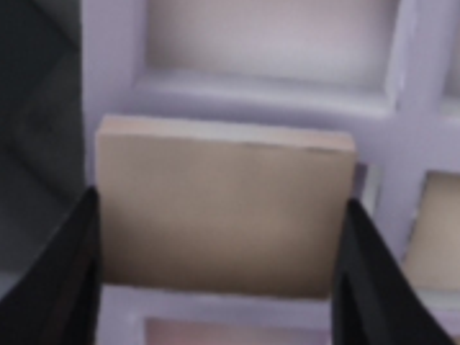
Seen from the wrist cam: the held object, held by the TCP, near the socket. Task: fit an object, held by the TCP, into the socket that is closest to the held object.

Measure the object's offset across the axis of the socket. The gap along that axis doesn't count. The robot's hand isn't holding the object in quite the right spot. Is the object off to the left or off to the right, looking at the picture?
It's off to the left.
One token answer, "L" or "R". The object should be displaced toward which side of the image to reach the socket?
R
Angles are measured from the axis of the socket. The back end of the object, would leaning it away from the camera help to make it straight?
Yes
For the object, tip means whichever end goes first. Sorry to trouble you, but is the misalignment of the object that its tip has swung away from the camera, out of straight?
Yes
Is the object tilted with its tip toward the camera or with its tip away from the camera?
It's tilted 3° with its tip away from the camera.
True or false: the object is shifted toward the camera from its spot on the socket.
True
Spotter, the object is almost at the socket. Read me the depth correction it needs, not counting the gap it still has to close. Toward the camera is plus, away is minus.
-11 mm
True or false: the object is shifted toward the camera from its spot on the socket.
True
